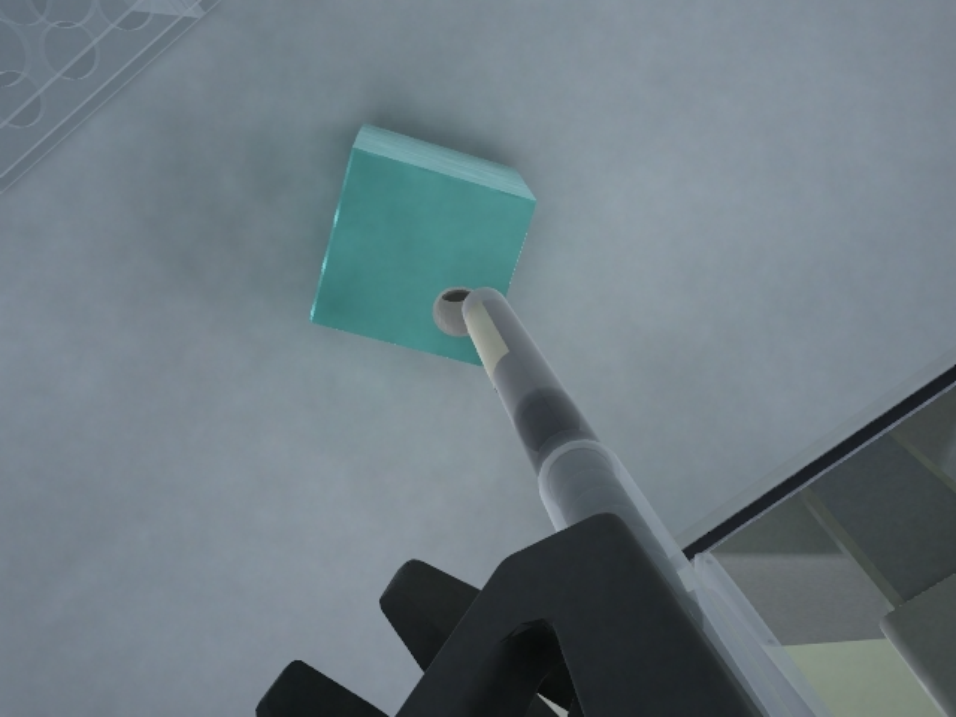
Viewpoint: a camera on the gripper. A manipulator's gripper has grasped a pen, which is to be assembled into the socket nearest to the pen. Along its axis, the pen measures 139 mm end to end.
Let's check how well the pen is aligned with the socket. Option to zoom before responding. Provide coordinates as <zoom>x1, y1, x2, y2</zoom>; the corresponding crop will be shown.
<zoom>400, 180, 590, 370</zoom>
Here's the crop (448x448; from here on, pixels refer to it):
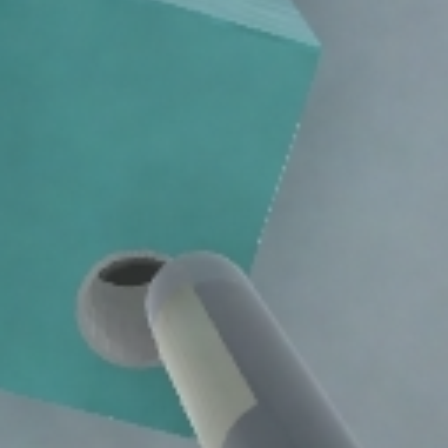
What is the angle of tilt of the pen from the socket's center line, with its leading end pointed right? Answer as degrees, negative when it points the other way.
-5
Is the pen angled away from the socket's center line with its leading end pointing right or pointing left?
Left
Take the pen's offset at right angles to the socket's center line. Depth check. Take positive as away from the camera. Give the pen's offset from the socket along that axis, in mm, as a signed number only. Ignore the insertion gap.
-4.2
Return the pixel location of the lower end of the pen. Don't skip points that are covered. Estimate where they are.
(194, 295)
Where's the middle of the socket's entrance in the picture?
(139, 308)
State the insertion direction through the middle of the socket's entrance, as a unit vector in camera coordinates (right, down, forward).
[-0.07, -0.37, 0.93]
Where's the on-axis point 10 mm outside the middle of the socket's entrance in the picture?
(145, 343)
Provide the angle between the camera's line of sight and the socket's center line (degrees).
19
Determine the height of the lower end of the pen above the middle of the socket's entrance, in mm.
11.9
